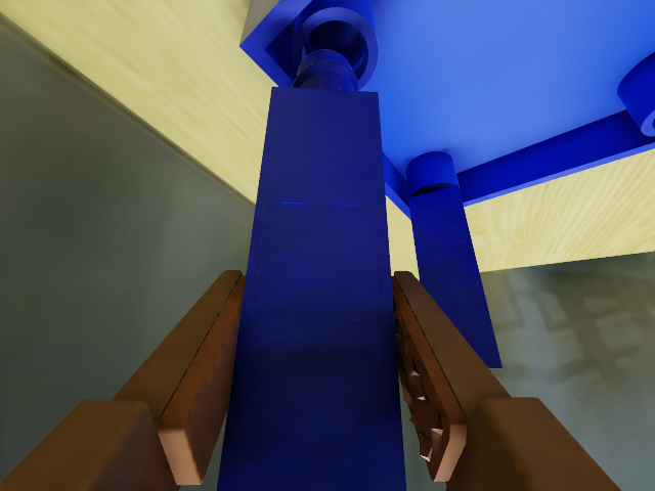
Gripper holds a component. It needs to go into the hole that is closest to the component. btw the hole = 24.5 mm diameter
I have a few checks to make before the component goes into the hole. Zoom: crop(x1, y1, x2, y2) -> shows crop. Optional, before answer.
crop(80, 0, 480, 400)
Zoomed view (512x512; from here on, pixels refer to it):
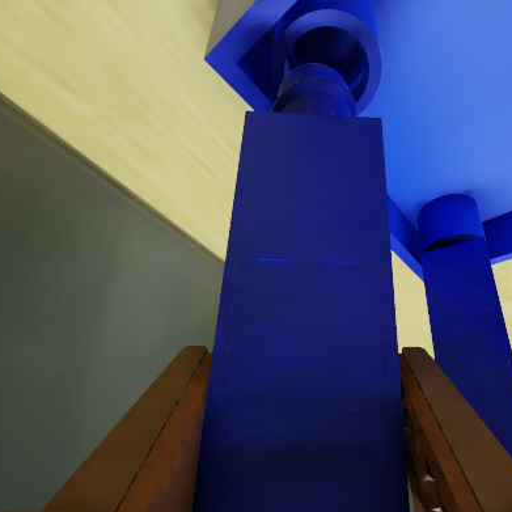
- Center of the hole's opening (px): (326, 76)
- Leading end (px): (313, 99)
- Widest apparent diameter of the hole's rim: 91 px
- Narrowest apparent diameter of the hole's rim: 84 px
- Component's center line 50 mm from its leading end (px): (308, 250)
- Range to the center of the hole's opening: 12.0 cm
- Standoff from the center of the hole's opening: 8.3 mm
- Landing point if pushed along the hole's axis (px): (314, 81)

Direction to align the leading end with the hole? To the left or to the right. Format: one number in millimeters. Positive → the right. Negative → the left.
3.7

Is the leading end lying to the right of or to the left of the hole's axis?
Left

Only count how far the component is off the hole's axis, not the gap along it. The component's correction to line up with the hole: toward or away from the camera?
Toward

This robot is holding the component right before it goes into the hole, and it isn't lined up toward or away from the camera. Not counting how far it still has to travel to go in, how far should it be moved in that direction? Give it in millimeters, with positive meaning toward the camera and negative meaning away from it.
+1.4 mm

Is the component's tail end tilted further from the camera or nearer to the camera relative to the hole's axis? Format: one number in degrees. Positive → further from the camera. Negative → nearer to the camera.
3

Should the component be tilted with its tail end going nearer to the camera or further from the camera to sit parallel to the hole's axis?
Nearer
